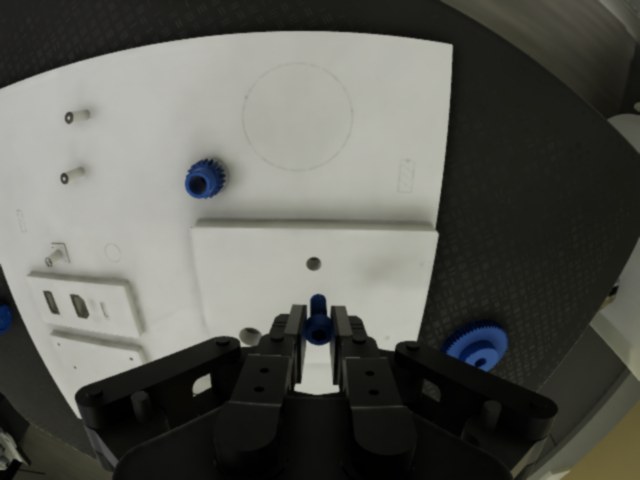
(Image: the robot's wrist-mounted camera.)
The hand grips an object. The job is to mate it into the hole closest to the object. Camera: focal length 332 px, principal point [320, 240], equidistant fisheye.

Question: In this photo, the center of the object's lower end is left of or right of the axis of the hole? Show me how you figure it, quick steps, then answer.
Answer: Leading end at [318, 299], hole at [313, 264]
Gap along the axis ≈ 32.0 mm
Pushed straight in, it lands at [318, 270]
Its miss has a component of 4.3 px right
Scale that way ≈ 1.66 px/mm
Offset = 4.3 / 1.66 = 2.6 mm
So: right
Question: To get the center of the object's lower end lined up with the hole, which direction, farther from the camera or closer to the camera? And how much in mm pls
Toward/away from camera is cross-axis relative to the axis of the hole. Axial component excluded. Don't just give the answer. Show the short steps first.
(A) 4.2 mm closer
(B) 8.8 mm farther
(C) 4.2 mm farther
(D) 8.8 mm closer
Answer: Leading end at [318, 299], hole at [313, 264]
Gap along the axis ≈ 32.0 mm
Pushed straight in, it lands at [318, 270]
Its miss has a component of 6.2 px farther from the camera
Scale that way ≈ 1.46 px/mm
Offset = 6.2 / 1.46 = 4.2 mm
So: A
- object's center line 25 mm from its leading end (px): [318, 330]
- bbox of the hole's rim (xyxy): [306, 257, 321, 270]
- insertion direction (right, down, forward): [-0.01, -0.40, 0.92]
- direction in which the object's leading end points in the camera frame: [-0.02, -0.40, 0.91]
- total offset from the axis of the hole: 5.0 mm
